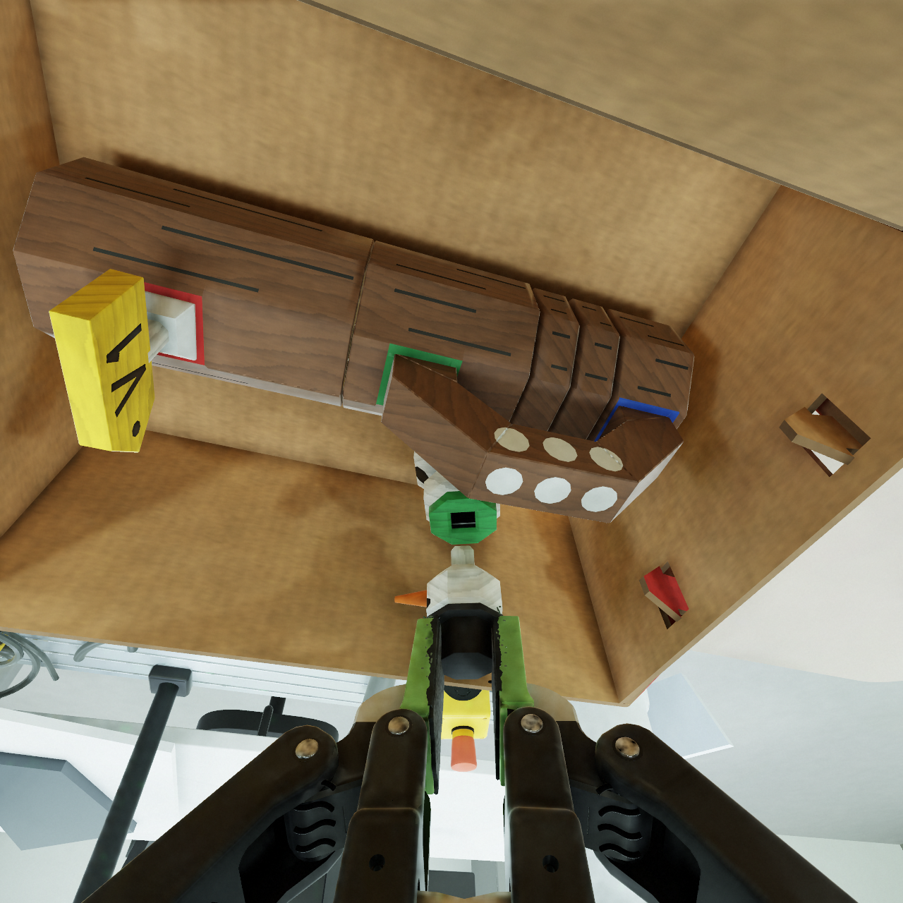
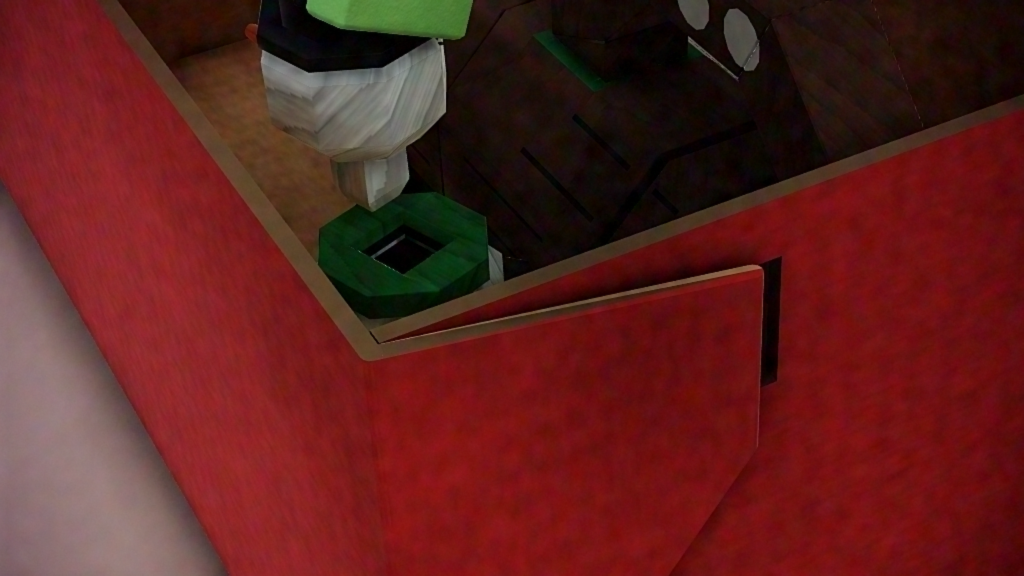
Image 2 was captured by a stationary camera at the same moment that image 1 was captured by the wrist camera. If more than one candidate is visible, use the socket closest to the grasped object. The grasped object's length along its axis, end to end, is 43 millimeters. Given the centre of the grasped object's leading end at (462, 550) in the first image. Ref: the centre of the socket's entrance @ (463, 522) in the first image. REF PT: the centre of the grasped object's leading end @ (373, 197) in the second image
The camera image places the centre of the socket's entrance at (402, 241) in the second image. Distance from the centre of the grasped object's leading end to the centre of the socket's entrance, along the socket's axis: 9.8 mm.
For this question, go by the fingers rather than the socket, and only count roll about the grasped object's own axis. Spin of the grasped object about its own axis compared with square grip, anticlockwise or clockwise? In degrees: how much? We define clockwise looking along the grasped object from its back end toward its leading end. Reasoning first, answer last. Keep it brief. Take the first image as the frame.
Across its leading end, its midline runs from (453, 550) to (471, 549)
Square in the fingers, that would run from (453, 550) to (471, 549)
So it's rolled about 0°
=> 0°
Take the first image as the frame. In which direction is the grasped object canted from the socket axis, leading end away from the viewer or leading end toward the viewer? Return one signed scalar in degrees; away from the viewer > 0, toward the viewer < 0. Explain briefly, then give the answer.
If it were straight, the grasped object would be seen about 51° from end-on
It's seen about 52° from end-on
Its back end leans 52 - 51 = 1° away from the viewer, so its leading end points toward the viewer
=> -1
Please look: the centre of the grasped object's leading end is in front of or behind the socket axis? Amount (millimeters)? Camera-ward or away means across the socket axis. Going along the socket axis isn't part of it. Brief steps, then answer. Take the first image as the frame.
The first image: leading end at (462, 550), socket at (463, 522)
The second image: leading end at (373, 197), socket at (402, 241)
Let g be the gap along the axis, d the offset away from the first image's camera, and s the offset to the right in the first image
s ≈ -0.8 mm
In the first image it looks 9.8 mm out along the axis: 0.74 g + 0.67 d = 9.8
In the second image it looks 6.8 mm out along the axis: 0.81 g - 0.38 d - 0.45 s = 6.8
Solving: g = 9.8 mm, d = 3.9 mm
=> 3.9 mm behind
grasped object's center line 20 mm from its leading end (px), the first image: (464, 598)
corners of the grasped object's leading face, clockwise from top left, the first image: (452, 544), (471, 544), (471, 555), (453, 556)
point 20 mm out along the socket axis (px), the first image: (465, 566)
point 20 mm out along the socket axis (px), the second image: (390, 128)
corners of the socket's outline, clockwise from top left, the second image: (353, 245), (402, 213), (451, 238), (402, 271)
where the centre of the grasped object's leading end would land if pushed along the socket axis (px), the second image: (380, 251)
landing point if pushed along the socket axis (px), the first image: (461, 529)
